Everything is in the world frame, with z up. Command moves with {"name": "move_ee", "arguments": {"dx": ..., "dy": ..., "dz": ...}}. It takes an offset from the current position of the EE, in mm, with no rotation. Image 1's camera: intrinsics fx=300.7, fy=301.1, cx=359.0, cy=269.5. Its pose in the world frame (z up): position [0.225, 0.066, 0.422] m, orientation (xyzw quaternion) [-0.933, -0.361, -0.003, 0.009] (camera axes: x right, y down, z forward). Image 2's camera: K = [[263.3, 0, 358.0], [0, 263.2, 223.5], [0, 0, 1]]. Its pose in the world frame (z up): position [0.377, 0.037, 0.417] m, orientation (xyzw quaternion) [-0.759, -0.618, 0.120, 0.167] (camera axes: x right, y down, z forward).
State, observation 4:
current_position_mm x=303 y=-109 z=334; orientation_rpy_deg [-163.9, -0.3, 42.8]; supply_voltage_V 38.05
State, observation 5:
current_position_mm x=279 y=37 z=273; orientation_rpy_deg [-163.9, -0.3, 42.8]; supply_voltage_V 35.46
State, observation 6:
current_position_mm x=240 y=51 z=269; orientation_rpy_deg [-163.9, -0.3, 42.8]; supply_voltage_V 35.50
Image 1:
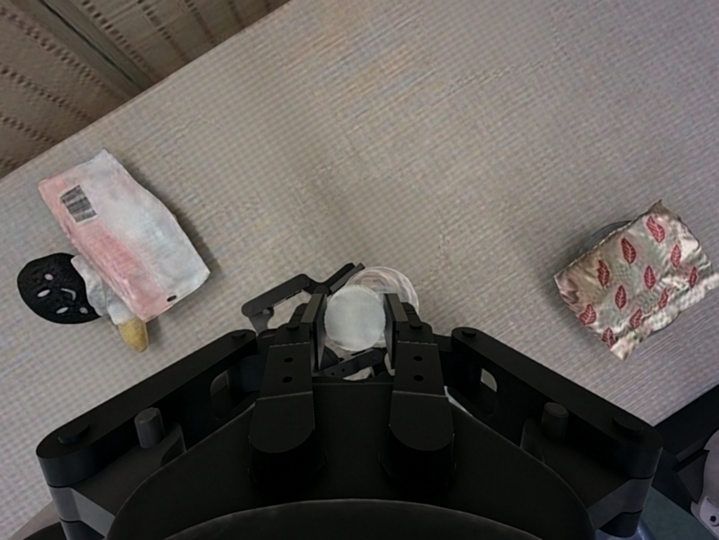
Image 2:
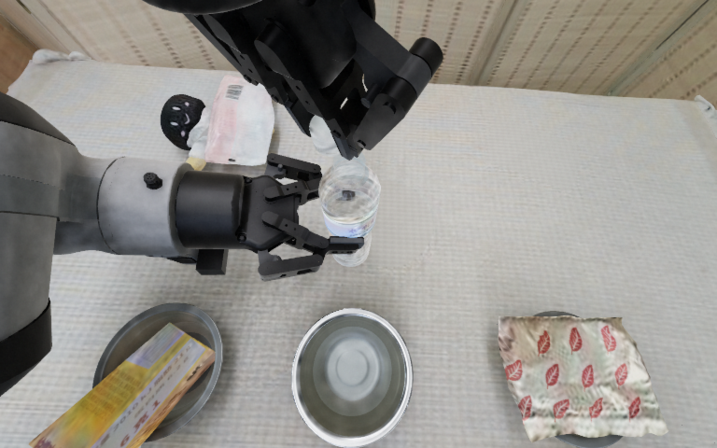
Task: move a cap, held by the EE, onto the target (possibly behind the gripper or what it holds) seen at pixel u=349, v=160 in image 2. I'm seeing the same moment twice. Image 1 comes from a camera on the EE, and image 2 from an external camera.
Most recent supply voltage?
35.50 V
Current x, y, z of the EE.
x=240 y=51 z=269
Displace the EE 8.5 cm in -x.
{"name": "move_ee", "arguments": {"dx": -85, "dy": 0, "dz": 0}}
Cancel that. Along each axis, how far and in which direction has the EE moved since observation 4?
x=-63 y=160 z=-65
